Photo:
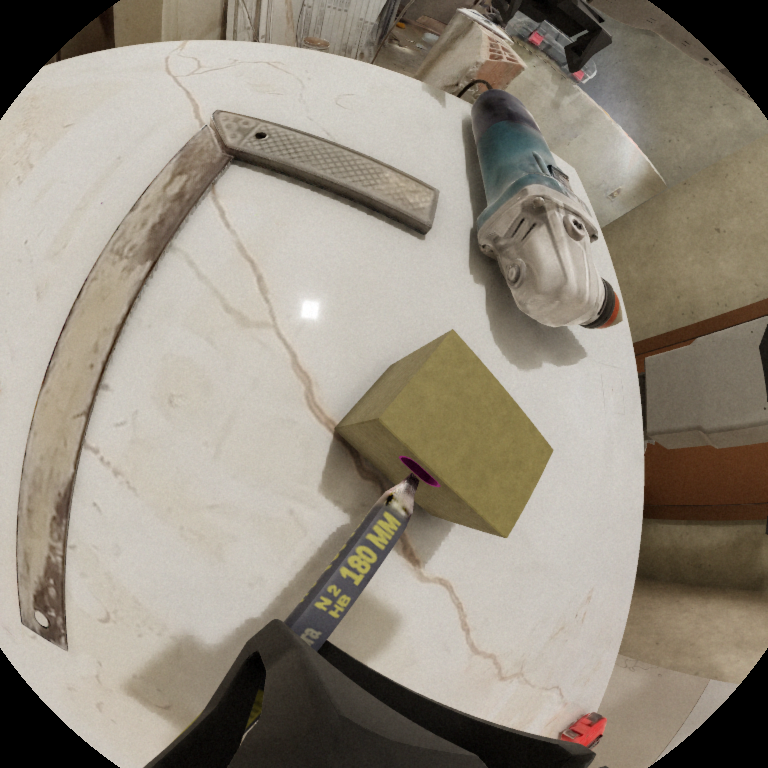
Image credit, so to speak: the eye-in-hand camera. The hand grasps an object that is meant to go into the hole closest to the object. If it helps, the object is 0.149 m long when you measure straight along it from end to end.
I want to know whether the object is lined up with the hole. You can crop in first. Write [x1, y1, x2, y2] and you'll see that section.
[320, 430, 470, 580]
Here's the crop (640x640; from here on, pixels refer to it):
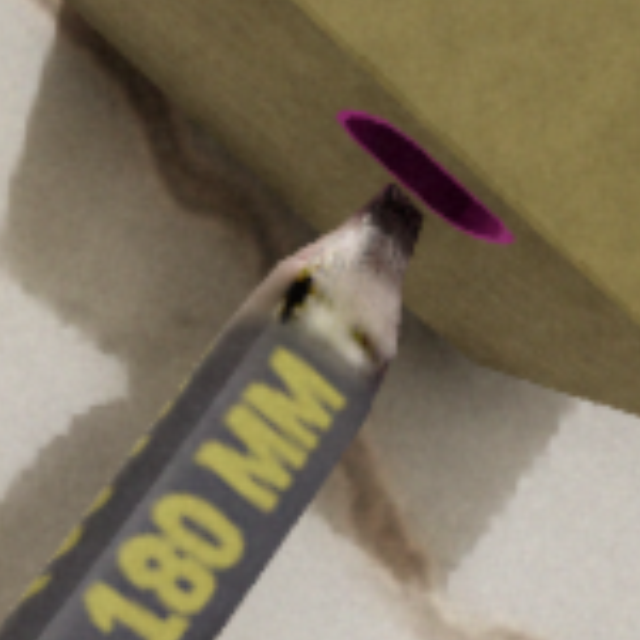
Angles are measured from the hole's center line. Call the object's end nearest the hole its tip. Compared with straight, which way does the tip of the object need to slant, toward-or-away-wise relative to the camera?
Toward the camera
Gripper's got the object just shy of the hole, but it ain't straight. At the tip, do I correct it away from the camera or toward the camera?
Toward
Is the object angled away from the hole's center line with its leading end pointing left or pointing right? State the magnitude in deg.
left, 3°
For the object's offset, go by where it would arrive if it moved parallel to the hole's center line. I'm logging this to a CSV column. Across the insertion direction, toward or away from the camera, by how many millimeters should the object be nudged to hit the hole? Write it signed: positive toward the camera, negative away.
4.0
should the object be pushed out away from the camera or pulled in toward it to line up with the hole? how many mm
pulled in toward the camera, 4.0 mm
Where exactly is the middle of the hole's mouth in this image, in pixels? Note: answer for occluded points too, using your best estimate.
[424, 178]
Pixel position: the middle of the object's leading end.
[405, 200]
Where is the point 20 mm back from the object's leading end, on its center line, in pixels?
[282, 384]
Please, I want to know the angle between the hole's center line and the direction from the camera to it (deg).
75°
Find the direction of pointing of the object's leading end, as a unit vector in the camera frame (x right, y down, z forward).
[0.53, -0.57, 0.63]
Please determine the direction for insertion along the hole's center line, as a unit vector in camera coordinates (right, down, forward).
[0.61, -0.69, 0.39]
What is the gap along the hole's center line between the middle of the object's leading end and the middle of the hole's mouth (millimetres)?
1.5 mm
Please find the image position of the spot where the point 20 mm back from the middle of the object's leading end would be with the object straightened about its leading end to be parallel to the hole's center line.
[262, 386]
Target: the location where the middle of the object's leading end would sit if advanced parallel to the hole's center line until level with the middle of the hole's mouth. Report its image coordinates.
[415, 187]
